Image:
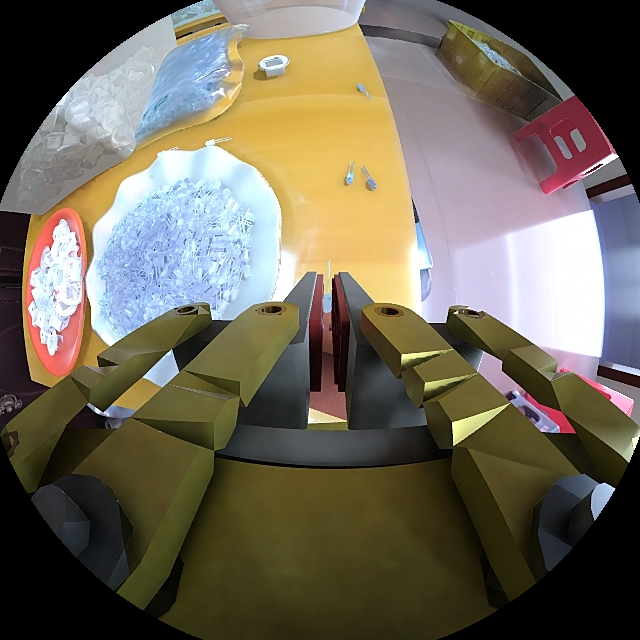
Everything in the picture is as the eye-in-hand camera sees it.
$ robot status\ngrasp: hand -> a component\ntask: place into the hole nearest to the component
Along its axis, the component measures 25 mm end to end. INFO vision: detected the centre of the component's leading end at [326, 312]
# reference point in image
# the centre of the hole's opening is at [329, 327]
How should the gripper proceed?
Tilt the component's rear end 4 degrees to the near side, pivoting on its leading end. Shift the component 0.20 cm right and 0.64 cm to the far side. Then guide it straight in.
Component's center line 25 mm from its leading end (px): [329, 259]
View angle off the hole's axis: 61 degrees
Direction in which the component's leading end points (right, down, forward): [-0.03, 0.92, 0.39]
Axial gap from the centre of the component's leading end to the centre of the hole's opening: 1.12 cm
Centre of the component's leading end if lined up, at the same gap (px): [331, 307]
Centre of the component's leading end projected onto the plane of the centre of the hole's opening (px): [325, 332]
